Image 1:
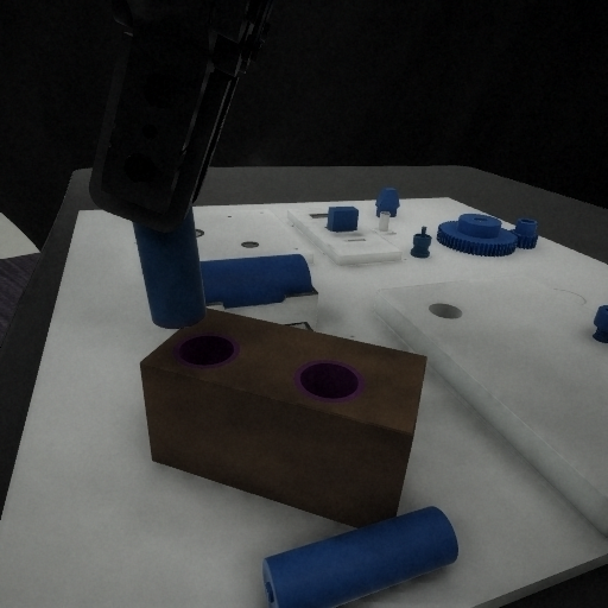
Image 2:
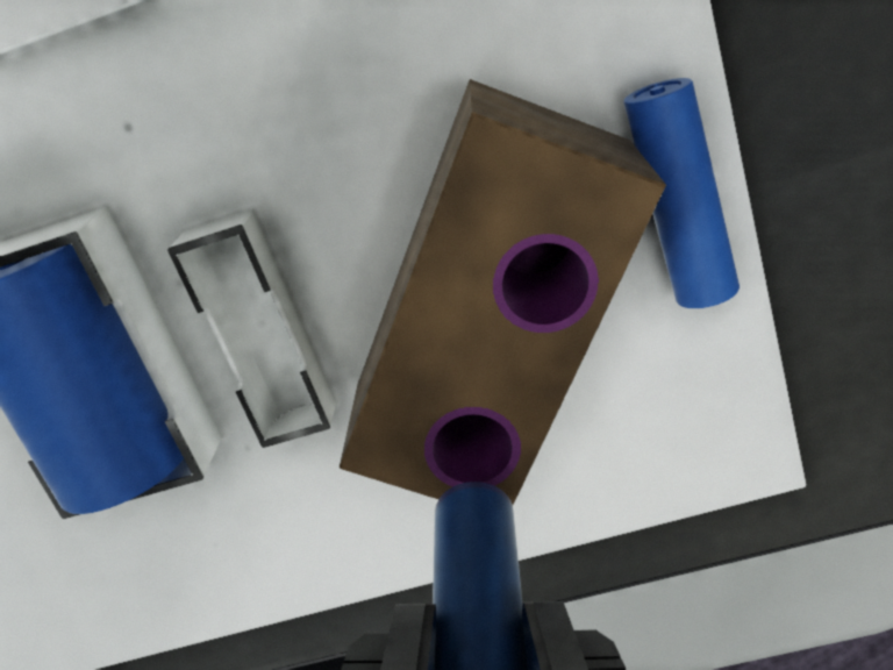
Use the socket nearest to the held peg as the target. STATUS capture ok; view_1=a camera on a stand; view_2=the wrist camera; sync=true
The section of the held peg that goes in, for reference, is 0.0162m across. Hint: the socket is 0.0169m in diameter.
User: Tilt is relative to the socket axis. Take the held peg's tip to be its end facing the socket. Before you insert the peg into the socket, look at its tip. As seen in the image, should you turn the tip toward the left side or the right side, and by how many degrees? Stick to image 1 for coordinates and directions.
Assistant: The left side, 4 degrees
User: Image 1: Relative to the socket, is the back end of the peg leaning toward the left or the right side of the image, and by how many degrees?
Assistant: Toward the left side, 4 degrees
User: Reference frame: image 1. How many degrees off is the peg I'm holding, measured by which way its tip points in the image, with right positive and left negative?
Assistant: 4°
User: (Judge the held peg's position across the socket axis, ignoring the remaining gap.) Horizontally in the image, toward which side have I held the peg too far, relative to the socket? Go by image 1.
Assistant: The left.
